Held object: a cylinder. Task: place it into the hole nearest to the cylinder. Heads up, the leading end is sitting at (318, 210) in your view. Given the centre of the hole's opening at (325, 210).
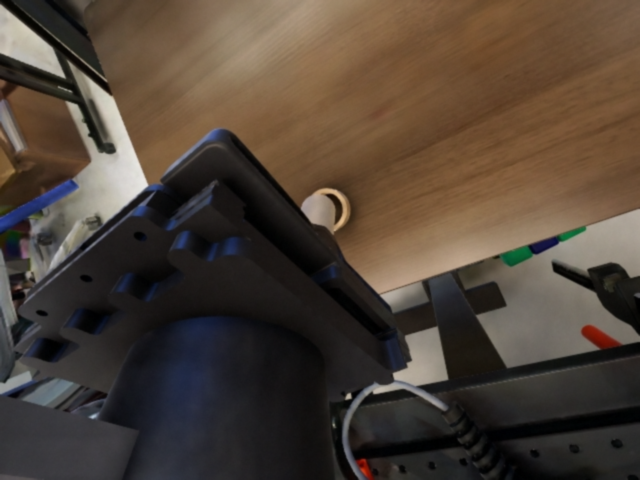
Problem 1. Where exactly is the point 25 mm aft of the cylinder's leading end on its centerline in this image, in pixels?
(316, 222)

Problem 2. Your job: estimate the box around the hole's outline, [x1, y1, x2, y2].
[309, 192, 342, 227]

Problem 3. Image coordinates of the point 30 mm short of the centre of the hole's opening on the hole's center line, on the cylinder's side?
(315, 210)

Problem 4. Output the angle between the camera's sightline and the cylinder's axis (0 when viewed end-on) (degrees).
22°

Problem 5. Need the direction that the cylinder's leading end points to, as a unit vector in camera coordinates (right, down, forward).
[0.07, -0.47, 0.88]

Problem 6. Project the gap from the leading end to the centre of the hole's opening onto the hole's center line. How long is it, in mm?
Unclear from this far: roughly 14 to 42 mm. A closer look would help.

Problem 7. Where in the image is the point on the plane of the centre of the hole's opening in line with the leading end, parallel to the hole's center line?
(325, 210)

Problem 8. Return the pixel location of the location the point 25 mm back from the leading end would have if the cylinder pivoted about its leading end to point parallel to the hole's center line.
(308, 210)

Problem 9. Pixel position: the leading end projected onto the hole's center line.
(318, 210)

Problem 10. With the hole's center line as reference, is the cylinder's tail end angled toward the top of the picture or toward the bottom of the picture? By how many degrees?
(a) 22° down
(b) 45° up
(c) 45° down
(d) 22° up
a

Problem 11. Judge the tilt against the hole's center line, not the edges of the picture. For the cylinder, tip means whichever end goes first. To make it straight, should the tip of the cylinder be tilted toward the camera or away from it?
The tip should be tilted 15° toward the camera.

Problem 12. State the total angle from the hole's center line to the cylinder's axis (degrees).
26°
